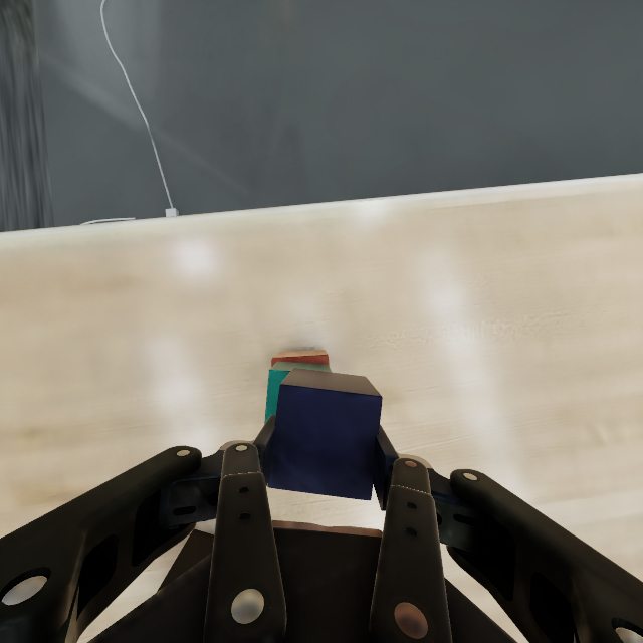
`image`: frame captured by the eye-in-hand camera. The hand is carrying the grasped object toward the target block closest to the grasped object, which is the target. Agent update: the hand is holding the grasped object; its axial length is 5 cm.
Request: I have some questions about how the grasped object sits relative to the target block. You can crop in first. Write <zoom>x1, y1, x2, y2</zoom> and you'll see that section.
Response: <zoom>210, 290, 430, 510</zoom>
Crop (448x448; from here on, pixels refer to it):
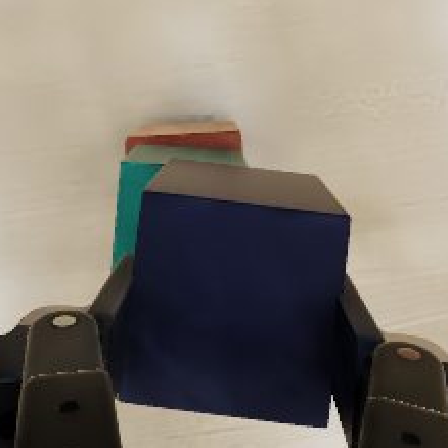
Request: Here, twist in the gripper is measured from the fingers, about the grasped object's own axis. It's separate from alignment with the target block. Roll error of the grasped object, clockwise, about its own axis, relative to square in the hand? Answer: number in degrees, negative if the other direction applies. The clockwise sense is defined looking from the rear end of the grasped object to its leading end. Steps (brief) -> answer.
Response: Across its leading end, its midline runs from (159, 231) to (309, 249)
Square in the fingers, that would run from (159, 234) to (309, 246)
So it's rolled about 2° clockwise
=> +2
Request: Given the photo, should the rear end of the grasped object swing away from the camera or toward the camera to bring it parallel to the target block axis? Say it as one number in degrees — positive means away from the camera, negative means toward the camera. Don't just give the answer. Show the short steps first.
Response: Leading end at (234, 240)
50 mm back along its center line: (235, 308)
If it were straight, that would be at (248, 307)
The difference has a component of 0.1 px away from the camera
At about 4.37 px/mm, that's 0.1 / 4.37 = 0.0 mm
Its rear end leans asin(0.0 / 50) = 0° that way
=> 0
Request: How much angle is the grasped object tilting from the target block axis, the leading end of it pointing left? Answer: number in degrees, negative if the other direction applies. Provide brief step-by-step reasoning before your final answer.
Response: Leading end at (234, 240)
50 mm back along its center line: (235, 308)
If it were straight, that would be at (248, 307)
The difference has a component of 12.9 px left
At about 4.3 px/mm, that's 12.9 / 4.3 = 3.0 mm
Its rear end leans asin(3.0 / 50) = 3° that way, so its leading end points right
=> -3
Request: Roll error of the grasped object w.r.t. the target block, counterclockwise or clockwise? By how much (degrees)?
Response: 3° clockwise
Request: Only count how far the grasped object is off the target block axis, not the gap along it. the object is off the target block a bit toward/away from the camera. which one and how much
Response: away, 2.6 mm
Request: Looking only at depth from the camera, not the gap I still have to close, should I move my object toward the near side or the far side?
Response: Toward the near side.
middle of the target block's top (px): (183, 231)
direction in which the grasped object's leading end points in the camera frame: [0.01, 0.03, 1.00]
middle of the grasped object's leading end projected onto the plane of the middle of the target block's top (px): (233, 236)
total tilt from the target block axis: 3°
